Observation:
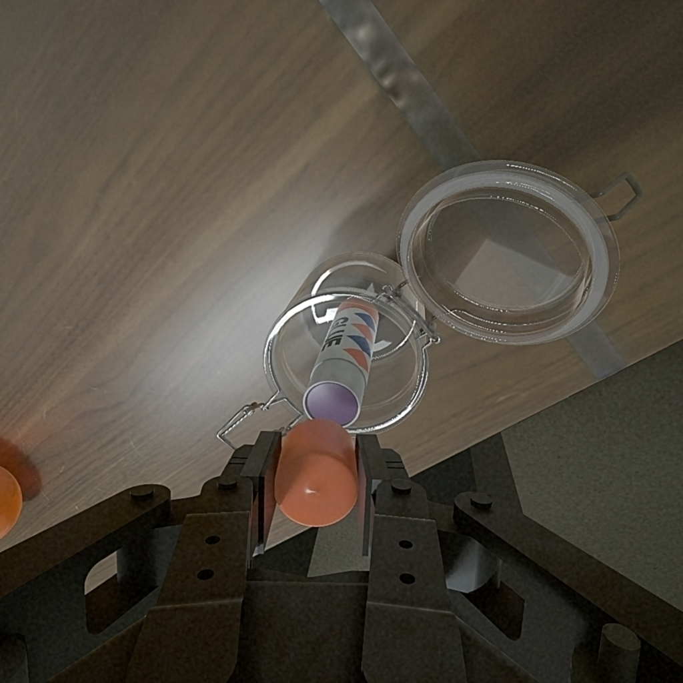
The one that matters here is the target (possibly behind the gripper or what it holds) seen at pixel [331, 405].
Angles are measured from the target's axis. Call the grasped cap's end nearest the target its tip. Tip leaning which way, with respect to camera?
Away from the camera.
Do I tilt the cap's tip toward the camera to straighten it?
Yes.
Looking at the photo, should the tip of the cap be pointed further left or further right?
It should be pointed further right.
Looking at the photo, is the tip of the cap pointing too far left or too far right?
It's pointing too far left.
